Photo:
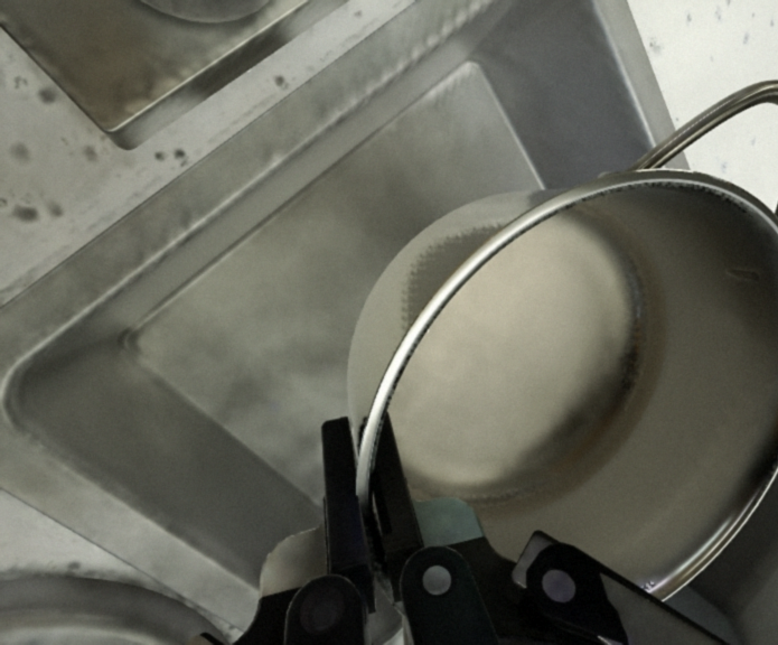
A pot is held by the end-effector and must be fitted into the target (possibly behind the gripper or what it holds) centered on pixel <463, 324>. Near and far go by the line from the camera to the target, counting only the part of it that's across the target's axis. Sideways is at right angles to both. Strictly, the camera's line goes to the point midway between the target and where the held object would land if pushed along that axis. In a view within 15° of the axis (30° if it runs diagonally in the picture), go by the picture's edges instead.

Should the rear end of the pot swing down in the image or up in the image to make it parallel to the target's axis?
up
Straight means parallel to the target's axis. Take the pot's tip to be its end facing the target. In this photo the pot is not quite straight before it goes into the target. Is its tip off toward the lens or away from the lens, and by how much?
Away from the lens, 2°
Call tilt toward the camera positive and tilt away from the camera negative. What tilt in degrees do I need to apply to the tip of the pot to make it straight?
+2°
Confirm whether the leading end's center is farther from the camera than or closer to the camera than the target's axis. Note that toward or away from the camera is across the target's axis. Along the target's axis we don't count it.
farther
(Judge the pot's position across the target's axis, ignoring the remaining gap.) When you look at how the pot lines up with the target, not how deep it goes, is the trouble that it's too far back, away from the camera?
Yes
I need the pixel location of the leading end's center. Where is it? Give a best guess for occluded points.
(504, 357)
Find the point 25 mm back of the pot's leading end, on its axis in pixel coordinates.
(540, 386)
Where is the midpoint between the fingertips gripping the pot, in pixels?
(359, 440)
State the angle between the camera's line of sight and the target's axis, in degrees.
30
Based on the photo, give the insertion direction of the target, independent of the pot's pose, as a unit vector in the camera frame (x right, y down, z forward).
[-0.40, -0.18, 0.90]
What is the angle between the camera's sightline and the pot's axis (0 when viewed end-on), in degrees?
36
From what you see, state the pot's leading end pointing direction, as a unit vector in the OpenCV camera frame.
[-0.31, -0.30, 0.90]
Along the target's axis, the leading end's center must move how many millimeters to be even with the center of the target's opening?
8.3 mm
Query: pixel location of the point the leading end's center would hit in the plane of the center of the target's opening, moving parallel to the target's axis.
(492, 351)
